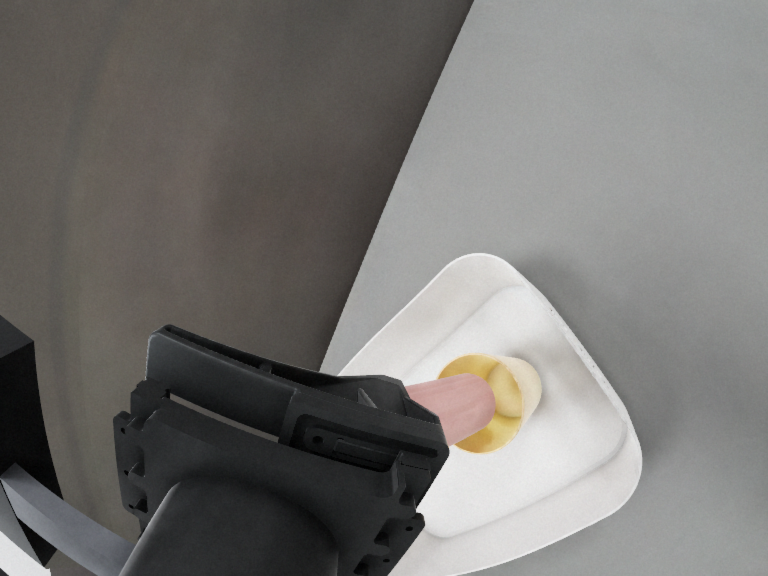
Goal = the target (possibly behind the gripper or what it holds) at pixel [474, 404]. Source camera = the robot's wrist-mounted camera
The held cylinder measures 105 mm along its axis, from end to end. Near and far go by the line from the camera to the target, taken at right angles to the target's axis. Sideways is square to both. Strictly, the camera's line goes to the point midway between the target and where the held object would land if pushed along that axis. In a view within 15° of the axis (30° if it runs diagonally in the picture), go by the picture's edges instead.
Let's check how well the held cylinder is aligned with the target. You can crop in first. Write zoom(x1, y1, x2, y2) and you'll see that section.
zoom(380, 320, 550, 490)
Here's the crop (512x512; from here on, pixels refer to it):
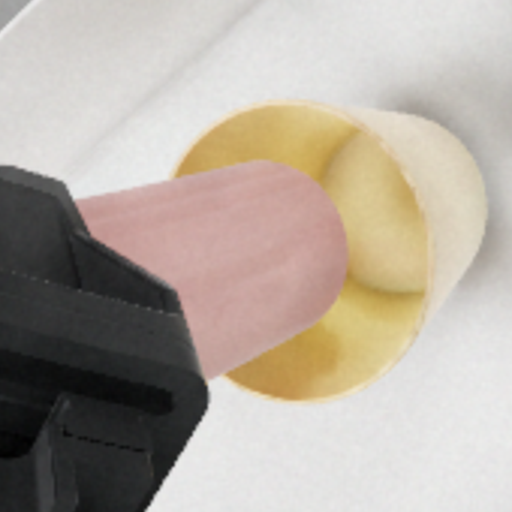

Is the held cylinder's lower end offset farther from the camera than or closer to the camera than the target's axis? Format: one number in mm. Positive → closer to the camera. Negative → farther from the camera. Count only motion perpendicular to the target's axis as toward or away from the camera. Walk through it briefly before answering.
Leading end at (266, 249), target at (284, 255)
Gap along the axis ≈ 0.5 mm
Pushed straight in, it lands at (267, 249)
Its miss has a component of 14.0 px farther from the camera
Scale that way ≈ 3.61 px/mm
Offset = 14.0 / 3.61 = 3.9 mm
=> -3.9
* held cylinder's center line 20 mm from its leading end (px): (225, 265)
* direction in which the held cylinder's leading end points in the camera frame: [0.66, 0.09, 0.75]
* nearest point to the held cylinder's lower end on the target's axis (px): (283, 256)
